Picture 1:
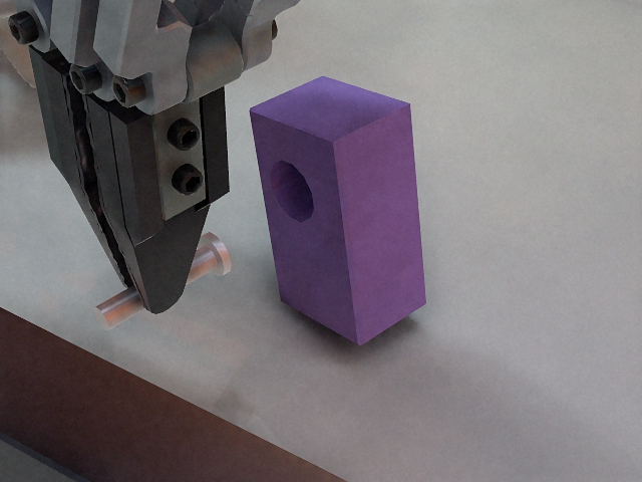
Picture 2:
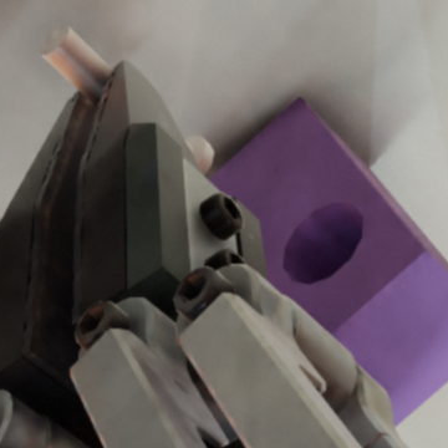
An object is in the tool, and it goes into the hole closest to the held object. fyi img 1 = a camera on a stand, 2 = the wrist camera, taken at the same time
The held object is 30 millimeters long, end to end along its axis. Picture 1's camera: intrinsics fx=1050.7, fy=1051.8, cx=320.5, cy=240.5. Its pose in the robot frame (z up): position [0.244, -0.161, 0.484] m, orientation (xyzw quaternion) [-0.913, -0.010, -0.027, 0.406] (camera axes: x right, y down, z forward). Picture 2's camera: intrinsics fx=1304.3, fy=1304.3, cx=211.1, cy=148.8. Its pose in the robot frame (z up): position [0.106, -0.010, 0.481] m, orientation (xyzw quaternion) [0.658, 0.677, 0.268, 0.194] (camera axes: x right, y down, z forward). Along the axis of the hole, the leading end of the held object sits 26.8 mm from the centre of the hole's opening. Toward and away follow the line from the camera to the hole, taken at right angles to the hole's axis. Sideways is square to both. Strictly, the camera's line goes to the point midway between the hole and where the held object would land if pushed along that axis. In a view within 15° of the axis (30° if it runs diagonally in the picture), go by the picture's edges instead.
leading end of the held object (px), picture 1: (217, 252)
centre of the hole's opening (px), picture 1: (291, 191)
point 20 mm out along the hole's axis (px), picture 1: (224, 226)
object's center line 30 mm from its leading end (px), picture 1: (101, 318)
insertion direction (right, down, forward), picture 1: [0.75, -0.41, 0.52]
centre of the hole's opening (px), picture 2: (322, 242)
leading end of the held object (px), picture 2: (188, 169)
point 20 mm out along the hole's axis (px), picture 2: (248, 171)
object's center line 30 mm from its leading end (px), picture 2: (54, 40)
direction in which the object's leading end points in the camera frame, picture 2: [0.62, 0.61, 0.49]
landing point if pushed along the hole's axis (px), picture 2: (291, 263)
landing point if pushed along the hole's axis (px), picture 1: (309, 203)

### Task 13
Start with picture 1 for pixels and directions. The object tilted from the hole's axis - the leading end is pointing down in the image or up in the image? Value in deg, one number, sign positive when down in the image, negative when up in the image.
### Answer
-1.9

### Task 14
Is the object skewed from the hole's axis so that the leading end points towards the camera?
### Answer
yes

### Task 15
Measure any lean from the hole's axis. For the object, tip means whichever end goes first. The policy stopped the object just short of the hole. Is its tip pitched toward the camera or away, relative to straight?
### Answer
Its tip is pitched toward the camera.

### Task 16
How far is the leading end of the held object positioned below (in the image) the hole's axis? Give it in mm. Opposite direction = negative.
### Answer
4.5

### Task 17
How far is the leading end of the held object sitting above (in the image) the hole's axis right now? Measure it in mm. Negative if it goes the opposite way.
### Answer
-4.5

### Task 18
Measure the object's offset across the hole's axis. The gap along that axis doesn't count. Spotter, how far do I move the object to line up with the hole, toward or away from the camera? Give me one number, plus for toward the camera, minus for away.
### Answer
-4.5 mm

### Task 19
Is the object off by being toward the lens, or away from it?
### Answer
Toward the lens, 4.5 mm.
